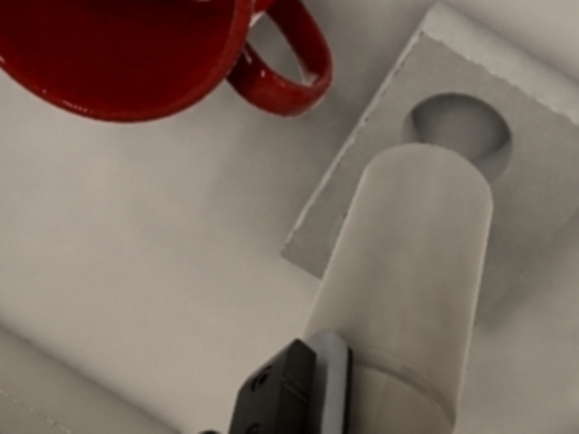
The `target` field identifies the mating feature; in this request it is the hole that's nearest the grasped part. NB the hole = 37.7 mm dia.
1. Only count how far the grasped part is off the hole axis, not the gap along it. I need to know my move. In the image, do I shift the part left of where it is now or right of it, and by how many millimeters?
Right of it, 4.5 mm

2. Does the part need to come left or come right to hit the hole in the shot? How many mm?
Right, 4.5 mm

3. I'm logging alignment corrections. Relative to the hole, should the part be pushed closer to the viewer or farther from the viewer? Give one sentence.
It should be pushed farther from the viewer.

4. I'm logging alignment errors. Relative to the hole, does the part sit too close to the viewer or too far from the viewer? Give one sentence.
It sits too close to the viewer.

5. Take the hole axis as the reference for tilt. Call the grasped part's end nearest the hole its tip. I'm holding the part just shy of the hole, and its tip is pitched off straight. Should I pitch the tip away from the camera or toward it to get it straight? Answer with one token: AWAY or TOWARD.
AWAY

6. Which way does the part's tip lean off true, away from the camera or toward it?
Toward
